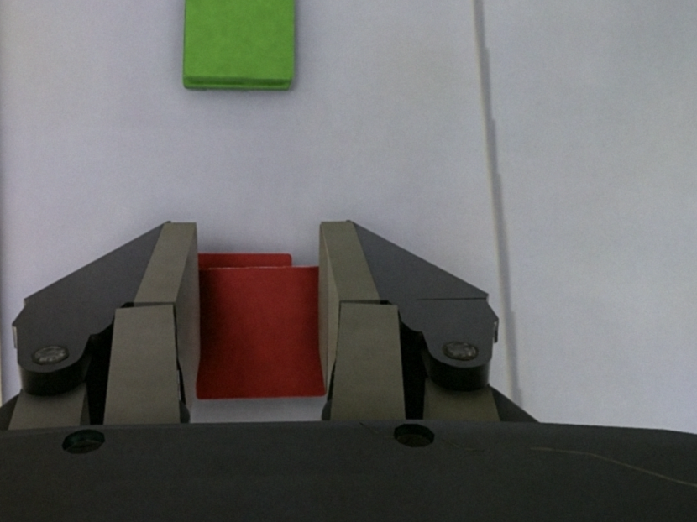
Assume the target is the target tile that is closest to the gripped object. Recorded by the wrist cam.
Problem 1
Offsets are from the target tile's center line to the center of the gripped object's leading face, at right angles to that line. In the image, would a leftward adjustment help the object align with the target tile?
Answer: Yes

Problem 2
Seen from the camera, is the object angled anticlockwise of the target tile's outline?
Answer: Yes

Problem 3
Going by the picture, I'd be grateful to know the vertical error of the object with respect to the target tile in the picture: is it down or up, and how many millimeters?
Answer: Down, 5.0 mm

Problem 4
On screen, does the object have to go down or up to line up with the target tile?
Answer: Up

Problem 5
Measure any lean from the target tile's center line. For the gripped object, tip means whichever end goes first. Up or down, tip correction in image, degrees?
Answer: Down 7°

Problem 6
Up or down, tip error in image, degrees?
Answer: Up 7°
